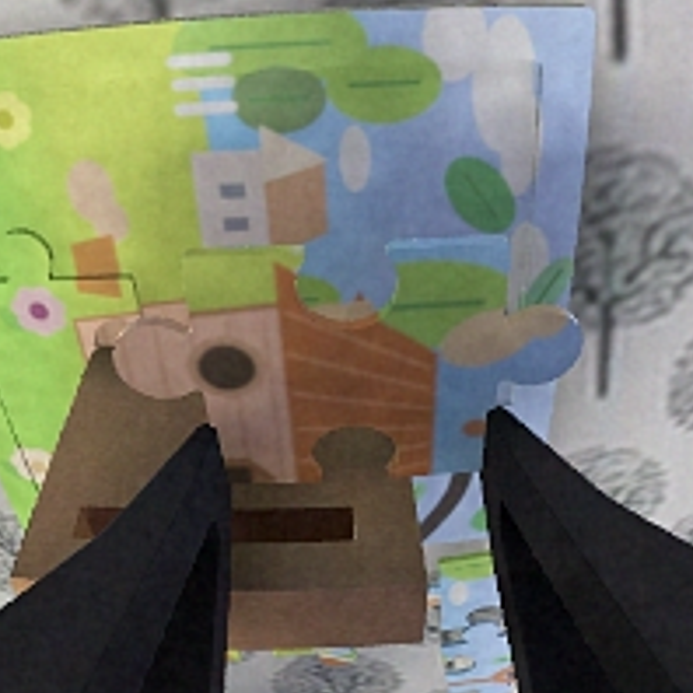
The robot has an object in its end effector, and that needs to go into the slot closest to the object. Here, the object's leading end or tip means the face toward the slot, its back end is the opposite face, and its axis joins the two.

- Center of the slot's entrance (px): x=211, y=526
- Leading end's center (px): x=354, y=476
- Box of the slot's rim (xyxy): [71, 505, 355, 540]
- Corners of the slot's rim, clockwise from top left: x=81, y=505, x=352, y=505, x=355, y=540, x=71, y=538
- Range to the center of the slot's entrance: 12.7 cm
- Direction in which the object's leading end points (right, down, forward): [0.01, 0.91, 0.41]
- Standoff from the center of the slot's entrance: 10.4 mm

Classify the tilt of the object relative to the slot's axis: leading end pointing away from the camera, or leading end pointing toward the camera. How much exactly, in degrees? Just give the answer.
Away, 1 degree
